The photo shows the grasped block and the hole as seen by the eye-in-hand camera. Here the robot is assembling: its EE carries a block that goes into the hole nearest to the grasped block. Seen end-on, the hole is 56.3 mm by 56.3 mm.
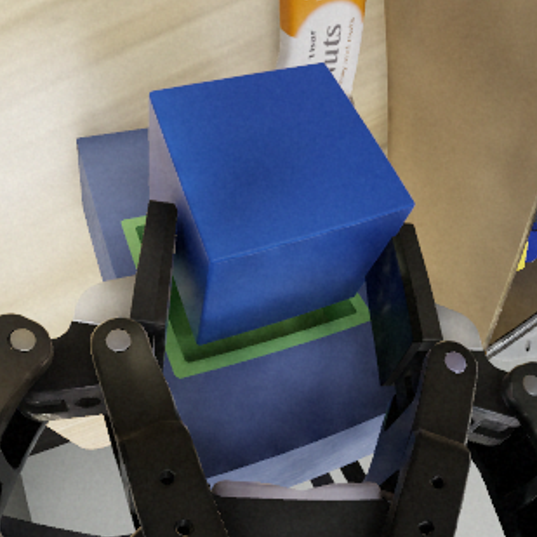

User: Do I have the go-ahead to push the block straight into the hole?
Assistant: No. Tilt the block's rear end 3 deg left and 13 deg to the far side, pivoting on its leading end. Then slide it straight in.
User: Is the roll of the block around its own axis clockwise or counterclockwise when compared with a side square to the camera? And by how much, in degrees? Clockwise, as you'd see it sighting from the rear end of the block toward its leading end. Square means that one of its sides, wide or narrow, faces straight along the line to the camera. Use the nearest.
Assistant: 34 deg counterclockwise
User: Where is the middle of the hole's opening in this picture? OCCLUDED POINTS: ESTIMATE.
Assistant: [241, 269]
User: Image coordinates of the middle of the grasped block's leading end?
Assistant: [249, 250]
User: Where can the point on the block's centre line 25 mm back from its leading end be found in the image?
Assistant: [262, 205]
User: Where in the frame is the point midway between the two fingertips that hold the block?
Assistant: [278, 226]
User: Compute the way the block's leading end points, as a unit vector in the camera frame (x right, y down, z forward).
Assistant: [-0.09, 0.66, 0.75]
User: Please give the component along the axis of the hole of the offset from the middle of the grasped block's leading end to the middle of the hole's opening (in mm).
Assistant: 9.9
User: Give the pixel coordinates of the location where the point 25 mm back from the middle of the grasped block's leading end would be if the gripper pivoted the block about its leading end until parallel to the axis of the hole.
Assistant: [260, 190]
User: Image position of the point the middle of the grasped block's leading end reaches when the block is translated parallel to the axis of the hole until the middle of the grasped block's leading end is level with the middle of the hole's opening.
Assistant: [246, 270]
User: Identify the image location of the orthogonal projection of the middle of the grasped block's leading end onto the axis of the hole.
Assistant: [245, 249]
